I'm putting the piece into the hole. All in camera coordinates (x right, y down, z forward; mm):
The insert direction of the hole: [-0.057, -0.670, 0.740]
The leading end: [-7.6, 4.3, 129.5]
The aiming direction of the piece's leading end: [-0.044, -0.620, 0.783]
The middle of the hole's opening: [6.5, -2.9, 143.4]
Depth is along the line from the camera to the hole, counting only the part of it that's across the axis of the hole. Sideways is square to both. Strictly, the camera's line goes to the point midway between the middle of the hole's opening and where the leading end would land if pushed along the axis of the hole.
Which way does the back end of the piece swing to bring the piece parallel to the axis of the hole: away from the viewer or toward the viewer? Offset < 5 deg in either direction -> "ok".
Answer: ok
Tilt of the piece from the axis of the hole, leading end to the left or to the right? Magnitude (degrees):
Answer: 0 deg
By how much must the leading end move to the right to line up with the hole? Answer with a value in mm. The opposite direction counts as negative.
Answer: 15
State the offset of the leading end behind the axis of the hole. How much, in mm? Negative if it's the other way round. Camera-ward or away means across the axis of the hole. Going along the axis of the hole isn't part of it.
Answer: -5
